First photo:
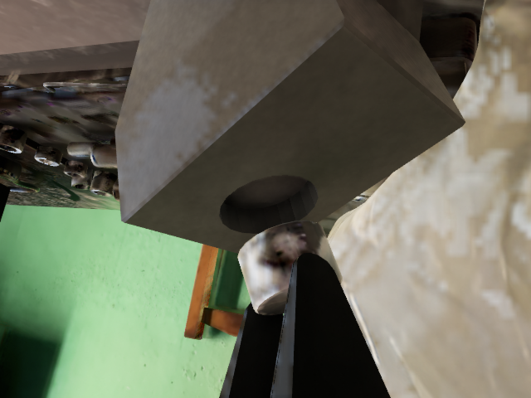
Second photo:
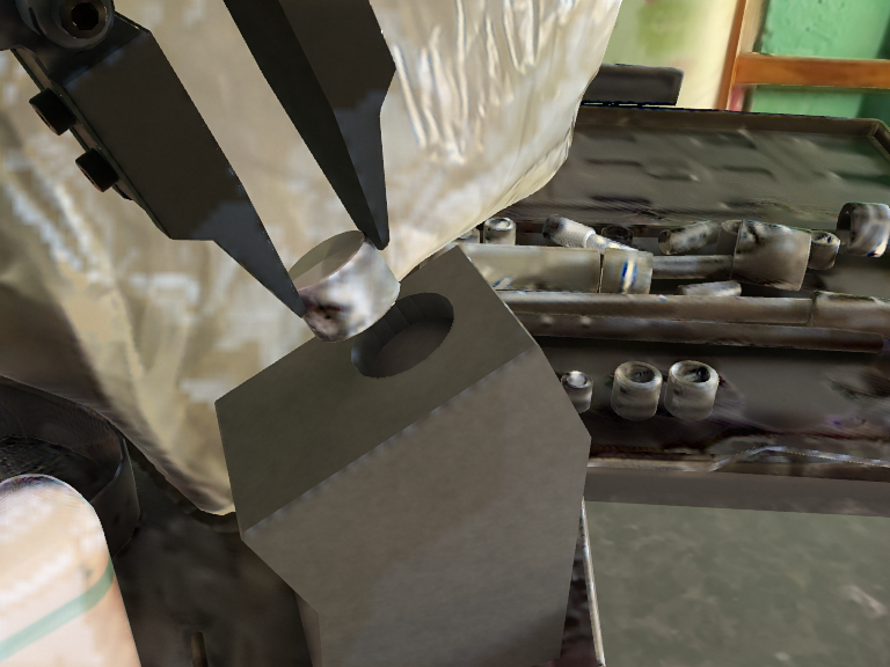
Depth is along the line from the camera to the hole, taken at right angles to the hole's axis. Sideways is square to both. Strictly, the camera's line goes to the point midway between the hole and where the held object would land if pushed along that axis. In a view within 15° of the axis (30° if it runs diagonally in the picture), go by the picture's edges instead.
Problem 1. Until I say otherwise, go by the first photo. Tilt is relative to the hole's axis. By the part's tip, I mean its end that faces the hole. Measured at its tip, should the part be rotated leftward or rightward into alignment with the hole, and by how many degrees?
Rightward, 5°

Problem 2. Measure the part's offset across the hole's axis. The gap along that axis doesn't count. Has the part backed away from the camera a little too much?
No

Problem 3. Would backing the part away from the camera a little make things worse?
No

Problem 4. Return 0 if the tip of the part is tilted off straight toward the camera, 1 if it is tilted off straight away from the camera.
0
